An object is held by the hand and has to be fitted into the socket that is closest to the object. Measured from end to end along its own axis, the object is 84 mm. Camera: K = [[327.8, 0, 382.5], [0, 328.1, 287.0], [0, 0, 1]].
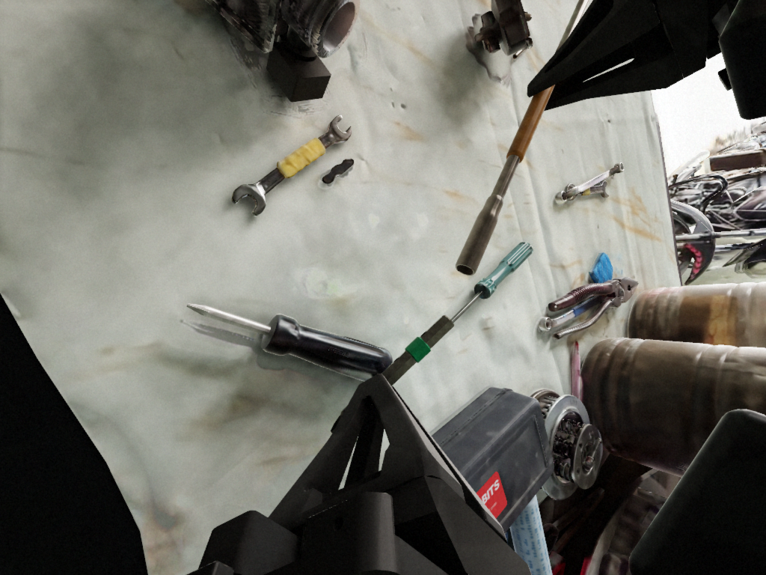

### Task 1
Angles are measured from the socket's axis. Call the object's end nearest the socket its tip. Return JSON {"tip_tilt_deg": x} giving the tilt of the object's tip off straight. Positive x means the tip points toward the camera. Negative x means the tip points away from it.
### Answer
{"tip_tilt_deg": 4}
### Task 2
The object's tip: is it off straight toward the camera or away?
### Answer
Toward, by 4°.
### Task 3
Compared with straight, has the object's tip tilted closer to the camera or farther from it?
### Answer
Closer to the camera.
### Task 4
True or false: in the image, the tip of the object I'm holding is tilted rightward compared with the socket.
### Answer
True
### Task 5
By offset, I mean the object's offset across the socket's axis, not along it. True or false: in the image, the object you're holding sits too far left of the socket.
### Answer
False
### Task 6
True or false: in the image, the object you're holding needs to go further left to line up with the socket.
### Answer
True
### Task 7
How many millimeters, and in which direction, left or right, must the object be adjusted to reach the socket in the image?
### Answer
3.1 mm, left
